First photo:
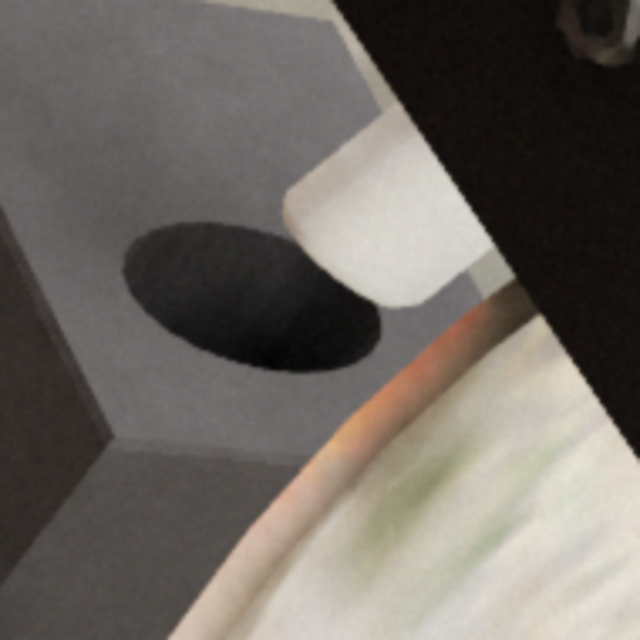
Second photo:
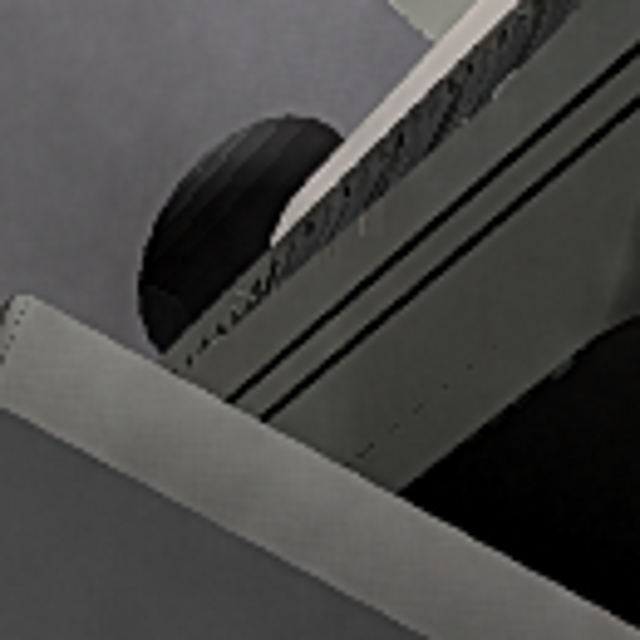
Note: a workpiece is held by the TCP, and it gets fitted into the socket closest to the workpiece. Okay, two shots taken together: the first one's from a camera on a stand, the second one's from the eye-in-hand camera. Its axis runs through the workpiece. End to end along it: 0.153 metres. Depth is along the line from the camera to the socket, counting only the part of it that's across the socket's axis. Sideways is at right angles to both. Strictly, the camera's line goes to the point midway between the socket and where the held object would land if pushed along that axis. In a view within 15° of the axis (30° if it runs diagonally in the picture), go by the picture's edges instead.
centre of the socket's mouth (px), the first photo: (253, 297)
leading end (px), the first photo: (343, 256)
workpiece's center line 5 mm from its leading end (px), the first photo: (416, 198)
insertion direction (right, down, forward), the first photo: [-0.51, 0.64, 0.57]
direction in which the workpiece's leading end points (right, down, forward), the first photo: [-0.75, 0.58, 0.33]
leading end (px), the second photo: (327, 246)
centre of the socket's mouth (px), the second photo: (251, 241)
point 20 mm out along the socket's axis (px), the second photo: (356, 131)
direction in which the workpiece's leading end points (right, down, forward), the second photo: [-0.51, 0.62, 0.60]
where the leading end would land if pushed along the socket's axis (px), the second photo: (293, 280)
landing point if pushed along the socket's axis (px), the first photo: (277, 342)

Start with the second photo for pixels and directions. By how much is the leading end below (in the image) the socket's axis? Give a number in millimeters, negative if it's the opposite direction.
2.0

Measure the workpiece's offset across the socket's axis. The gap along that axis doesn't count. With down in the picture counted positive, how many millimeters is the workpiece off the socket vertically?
2.0 mm

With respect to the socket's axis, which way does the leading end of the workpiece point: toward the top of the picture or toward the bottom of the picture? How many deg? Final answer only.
15° down

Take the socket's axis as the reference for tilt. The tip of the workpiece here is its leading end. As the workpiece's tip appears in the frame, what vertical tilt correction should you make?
Tip tilted up

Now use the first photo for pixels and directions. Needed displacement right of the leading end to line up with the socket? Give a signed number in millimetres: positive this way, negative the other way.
-2.4

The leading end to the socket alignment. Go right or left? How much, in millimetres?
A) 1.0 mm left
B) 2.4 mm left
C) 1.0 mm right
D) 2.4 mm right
B
